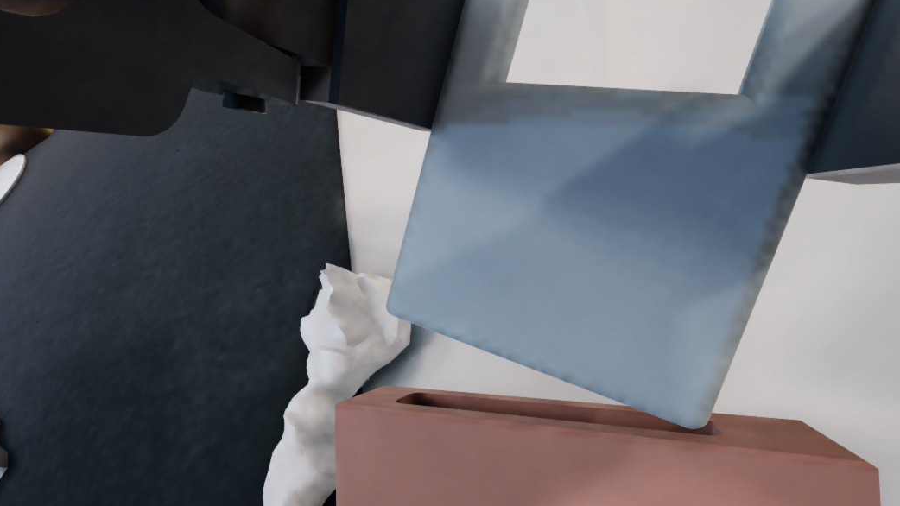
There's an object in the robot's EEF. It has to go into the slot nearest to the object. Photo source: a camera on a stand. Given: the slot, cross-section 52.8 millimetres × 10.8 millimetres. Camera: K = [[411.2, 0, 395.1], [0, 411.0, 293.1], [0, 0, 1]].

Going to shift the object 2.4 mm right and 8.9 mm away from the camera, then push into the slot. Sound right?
Not yet. Swing the object's back end 18° left and 5° away from the camera, pivoting on its leading end. Then make that move, and slide it straight in.
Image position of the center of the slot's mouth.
(534, 409)
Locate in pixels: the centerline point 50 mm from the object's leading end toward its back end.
(620, 37)
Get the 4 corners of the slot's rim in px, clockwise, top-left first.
(391, 402), (414, 391), (709, 418), (726, 437)
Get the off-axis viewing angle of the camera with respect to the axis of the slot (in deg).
76°
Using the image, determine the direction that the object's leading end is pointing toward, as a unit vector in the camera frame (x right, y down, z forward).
[-0.25, 0.96, 0.15]
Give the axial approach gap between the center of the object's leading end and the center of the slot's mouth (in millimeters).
9.9 mm
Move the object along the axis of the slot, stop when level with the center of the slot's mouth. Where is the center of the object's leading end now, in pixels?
(520, 422)
